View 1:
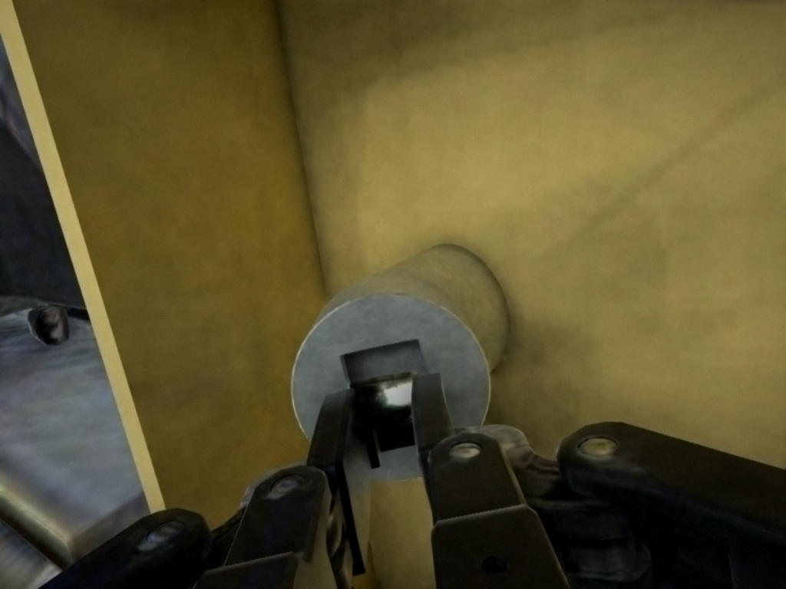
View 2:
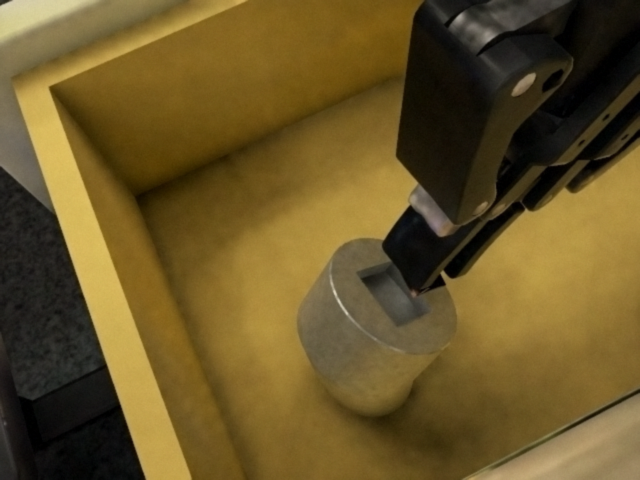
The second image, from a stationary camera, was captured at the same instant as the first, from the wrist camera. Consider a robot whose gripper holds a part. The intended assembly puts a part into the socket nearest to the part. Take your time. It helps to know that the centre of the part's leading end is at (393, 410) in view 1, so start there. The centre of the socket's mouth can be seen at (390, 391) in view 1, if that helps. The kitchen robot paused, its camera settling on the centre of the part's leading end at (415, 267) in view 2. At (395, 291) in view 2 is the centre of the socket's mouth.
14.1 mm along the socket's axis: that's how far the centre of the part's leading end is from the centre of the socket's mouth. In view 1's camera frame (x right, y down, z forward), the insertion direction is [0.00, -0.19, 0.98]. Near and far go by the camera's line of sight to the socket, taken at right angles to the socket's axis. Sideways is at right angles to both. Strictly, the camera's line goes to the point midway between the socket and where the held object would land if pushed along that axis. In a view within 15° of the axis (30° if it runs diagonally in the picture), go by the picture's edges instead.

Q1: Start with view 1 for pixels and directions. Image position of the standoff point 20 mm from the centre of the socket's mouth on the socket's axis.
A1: (390, 422)
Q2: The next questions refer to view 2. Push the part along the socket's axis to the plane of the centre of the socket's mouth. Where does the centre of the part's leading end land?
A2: (396, 291)
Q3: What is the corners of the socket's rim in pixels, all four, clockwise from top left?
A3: (355, 271), (394, 259), (435, 311), (396, 327)
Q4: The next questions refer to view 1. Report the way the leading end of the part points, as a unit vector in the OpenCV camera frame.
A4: [-0.02, -0.37, 0.93]
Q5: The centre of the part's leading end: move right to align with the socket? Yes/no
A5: no
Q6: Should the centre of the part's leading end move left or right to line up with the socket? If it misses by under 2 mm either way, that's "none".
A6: none
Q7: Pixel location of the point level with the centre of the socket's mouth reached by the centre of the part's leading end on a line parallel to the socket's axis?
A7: (393, 390)
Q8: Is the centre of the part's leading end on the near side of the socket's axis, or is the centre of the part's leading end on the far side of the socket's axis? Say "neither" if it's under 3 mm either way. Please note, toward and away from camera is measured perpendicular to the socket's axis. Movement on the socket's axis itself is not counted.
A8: neither
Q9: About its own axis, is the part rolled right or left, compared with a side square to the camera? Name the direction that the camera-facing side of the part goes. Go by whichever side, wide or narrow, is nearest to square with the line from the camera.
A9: left
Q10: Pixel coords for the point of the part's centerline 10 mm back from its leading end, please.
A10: (394, 435)
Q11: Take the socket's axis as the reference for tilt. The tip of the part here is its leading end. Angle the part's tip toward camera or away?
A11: away
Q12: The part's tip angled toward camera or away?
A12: toward
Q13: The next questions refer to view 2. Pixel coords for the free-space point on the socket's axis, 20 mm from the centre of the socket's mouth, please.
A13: (423, 258)
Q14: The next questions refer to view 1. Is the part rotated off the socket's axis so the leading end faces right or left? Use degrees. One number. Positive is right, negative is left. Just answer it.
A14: -1
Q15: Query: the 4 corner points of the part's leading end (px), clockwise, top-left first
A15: (349, 380), (421, 368), (434, 439), (367, 450)
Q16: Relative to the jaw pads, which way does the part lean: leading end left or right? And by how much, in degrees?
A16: 2° right
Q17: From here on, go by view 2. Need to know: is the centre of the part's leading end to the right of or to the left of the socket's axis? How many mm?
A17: 0.1 mm right
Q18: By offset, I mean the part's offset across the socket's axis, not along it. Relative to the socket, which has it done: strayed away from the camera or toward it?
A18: away
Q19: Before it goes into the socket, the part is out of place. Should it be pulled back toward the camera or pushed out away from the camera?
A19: Pulled back
